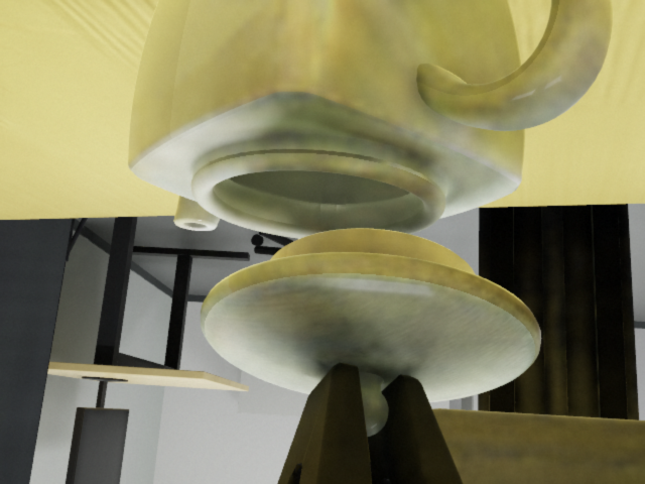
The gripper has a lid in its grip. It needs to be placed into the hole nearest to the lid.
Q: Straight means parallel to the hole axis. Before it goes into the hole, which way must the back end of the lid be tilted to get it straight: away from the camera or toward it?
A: The back end must be tilted 16° away from the camera.
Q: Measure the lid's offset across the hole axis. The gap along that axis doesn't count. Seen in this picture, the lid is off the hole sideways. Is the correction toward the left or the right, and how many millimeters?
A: Toward the left, 10.5 mm
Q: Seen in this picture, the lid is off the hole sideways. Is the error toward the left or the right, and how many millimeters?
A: Toward the right, 10.5 mm
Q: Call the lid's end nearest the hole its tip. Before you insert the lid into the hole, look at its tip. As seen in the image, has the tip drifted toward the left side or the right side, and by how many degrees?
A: The right side, 2 degrees
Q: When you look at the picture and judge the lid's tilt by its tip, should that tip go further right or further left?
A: The tip should go further left.
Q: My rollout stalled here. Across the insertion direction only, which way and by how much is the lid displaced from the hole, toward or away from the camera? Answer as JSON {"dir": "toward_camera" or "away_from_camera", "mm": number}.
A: {"dir": "toward_camera", "mm": 6.9}
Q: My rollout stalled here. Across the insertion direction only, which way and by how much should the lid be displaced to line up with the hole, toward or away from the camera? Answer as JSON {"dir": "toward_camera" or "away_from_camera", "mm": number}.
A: {"dir": "away_from_camera", "mm": 6.9}
